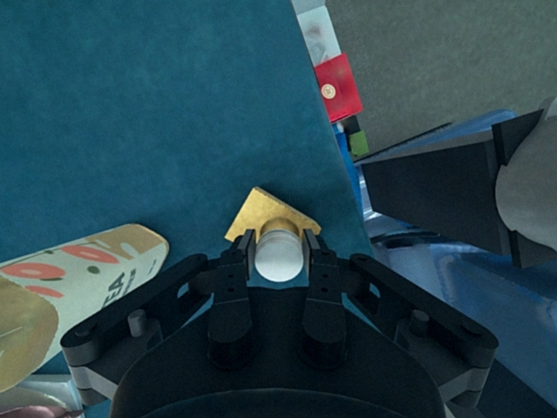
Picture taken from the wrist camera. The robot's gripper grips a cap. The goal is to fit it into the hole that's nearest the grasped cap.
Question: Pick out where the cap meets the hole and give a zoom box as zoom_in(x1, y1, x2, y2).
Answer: zoom_in(240, 200, 340, 300)
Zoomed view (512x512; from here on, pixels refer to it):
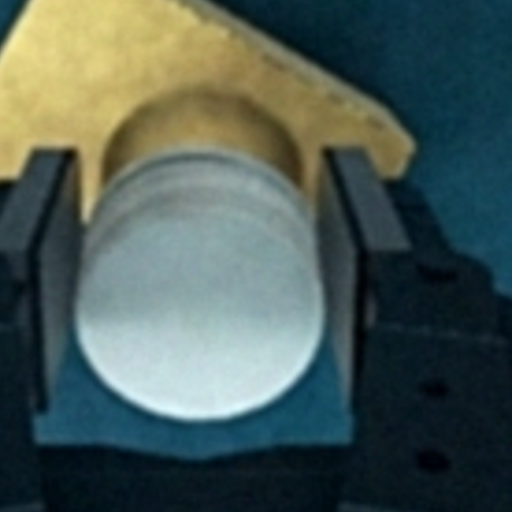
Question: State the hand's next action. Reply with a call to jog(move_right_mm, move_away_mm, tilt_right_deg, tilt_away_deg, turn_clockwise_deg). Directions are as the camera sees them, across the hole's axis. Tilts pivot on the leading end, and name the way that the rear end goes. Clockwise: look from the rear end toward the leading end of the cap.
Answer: jog(0.0, 0.5, 0, -12, 0)
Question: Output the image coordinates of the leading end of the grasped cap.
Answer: (199, 250)
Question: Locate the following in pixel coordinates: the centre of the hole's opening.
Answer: (200, 189)
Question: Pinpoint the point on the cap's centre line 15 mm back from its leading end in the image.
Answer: (199, 306)
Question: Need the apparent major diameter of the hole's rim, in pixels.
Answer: 211 px
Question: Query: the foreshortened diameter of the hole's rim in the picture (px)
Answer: 203 px
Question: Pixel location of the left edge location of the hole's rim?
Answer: (95, 187)
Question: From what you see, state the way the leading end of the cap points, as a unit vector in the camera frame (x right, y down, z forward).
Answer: [0.00, -0.36, 0.93]
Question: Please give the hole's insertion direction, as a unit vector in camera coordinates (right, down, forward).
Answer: [0.01, -0.15, 0.99]
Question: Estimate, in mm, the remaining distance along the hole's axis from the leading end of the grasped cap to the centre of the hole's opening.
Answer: 35.3 mm
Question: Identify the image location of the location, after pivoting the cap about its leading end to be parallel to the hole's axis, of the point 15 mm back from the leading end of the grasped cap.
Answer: (199, 286)
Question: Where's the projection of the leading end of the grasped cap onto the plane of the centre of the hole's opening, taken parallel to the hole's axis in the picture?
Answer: (200, 186)
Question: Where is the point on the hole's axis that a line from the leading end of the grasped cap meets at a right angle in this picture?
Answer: (199, 253)
